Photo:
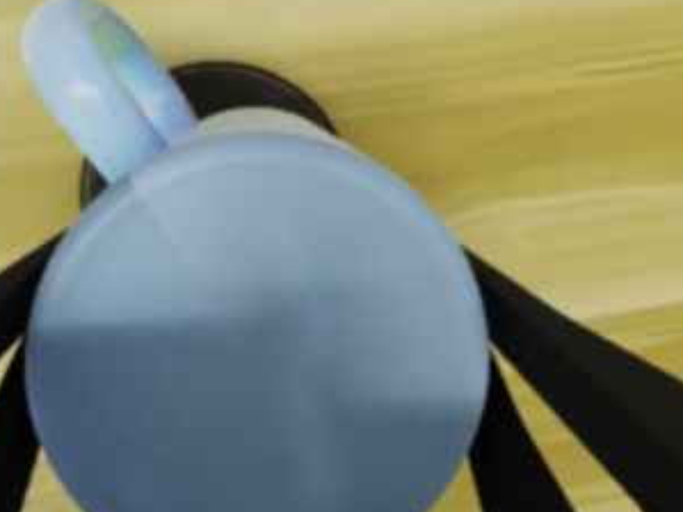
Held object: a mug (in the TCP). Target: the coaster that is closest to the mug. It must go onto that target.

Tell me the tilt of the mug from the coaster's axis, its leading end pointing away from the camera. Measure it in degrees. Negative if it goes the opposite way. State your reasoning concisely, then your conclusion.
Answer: If it were straight, the mug would be seen about 23° from end-on
It's seen about 16° from end-on
Its back end leans 23 - 16 = 7° toward the camera, so its leading end points away from the camera
So: 7
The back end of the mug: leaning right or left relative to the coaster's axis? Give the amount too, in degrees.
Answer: 3° left
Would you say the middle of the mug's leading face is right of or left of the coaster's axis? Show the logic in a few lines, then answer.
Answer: Leading end at x=254, y=220, coaster at x=218, y=197
Gap along the axis ≈ 26.4 mm
Pushed straight on, it lands at x=249, y=195
Its miss has a component of 31.6 px right
Scale that way ≈ 2.45 px/mm
Offset = 31.6 / 2.45 = 12.9 mm
So: Right
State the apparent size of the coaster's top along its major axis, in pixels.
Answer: 274
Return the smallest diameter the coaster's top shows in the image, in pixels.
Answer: 257
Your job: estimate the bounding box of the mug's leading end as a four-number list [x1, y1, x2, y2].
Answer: [141, 108, 366, 329]
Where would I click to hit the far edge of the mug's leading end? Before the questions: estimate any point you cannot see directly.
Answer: x=265, y=330
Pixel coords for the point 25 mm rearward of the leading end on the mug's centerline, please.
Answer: x=255, y=243
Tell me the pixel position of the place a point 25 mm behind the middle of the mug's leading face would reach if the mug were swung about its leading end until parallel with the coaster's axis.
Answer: x=261, y=252
